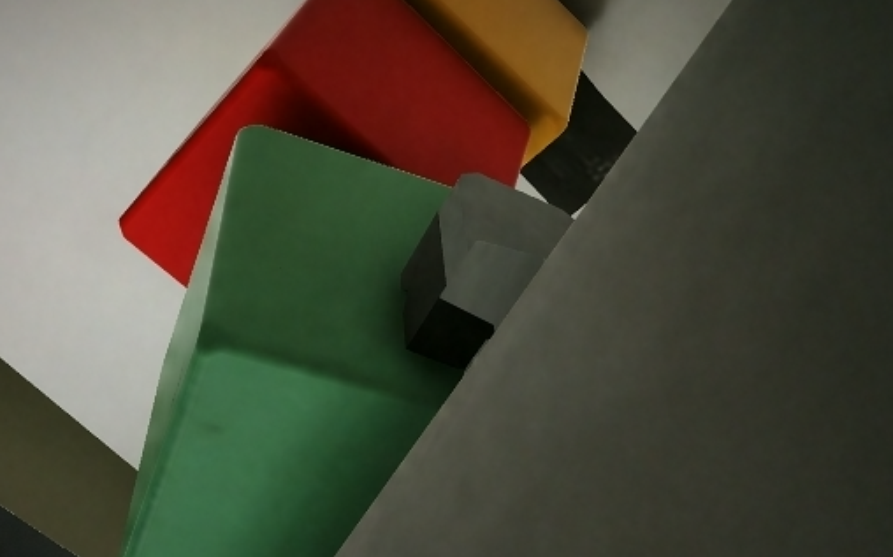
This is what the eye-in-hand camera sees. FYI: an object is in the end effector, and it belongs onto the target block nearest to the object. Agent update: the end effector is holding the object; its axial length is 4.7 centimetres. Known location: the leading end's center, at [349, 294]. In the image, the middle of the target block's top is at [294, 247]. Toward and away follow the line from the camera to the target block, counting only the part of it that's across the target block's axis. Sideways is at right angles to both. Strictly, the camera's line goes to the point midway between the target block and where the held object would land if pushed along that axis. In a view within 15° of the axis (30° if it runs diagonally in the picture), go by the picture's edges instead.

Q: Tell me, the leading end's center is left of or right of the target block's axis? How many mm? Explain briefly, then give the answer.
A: Leading end at [349, 294], target block at [294, 247]
Gap along the axis ≈ 9.3 mm
Pushed straight on, it lands at [364, 260]
Its miss has a component of 68.8 px right
Scale that way ≈ 6.24 px/mm
Offset = 68.8 / 6.24 = 11.0 mm
So: right, 11.0 mm
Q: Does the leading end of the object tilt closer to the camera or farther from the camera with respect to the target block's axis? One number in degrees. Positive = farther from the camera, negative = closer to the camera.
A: 7
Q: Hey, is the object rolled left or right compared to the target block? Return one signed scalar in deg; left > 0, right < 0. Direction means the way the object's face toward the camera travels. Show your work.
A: Across its leading end, its midline runs from [198, 250] to [488, 335]
Matched to the target block, that would run from [222, 209] to [460, 369]
So it's rolled about 20° left
So: 20
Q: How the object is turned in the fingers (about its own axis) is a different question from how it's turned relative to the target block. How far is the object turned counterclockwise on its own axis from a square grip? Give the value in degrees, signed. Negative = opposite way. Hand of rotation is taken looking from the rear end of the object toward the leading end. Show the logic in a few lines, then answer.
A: Across its leading end, its midline runs from [198, 250] to [488, 335]
Square in the fingers, that would run from [203, 238] to [482, 346]
So it's rolled about 6° counterclockwise
So: 6
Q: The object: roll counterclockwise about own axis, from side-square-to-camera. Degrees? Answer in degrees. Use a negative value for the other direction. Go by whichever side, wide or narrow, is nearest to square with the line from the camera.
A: -19
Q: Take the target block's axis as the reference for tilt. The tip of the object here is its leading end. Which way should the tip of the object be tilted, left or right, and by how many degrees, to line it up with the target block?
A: Right, 14 degrees
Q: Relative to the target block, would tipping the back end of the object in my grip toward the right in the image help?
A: No
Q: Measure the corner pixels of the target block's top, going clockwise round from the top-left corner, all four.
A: [263, 51], [498, 265], [318, 400], [107, 231]
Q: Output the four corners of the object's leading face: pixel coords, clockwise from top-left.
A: [242, 113], [556, 217], [432, 435], [161, 365]
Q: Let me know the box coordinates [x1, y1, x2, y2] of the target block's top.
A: [107, 51, 498, 400]
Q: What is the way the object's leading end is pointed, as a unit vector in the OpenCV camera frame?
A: [-0.03, -0.63, 0.78]
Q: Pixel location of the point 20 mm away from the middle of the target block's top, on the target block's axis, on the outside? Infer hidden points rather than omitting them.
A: [252, 322]
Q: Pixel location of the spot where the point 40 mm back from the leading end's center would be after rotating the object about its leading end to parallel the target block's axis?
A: [262, 483]
